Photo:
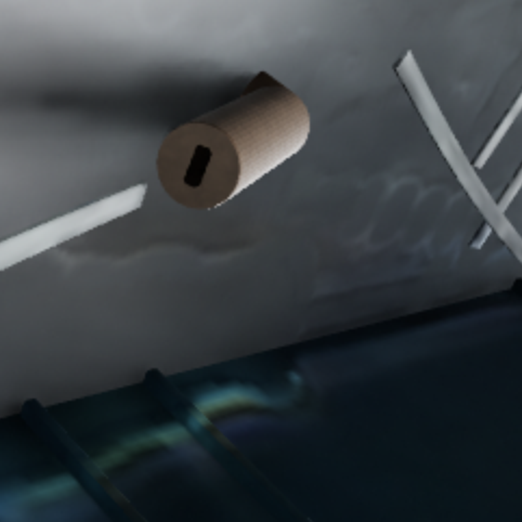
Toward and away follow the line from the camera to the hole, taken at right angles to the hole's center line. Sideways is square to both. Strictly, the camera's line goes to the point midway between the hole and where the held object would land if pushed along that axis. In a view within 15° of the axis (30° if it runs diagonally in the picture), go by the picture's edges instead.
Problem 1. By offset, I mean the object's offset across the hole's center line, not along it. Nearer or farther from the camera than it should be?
farther
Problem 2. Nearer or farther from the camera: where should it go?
nearer
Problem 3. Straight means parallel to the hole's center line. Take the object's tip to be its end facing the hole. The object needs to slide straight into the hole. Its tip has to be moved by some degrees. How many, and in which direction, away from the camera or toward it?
4 degrees, away from the camera.
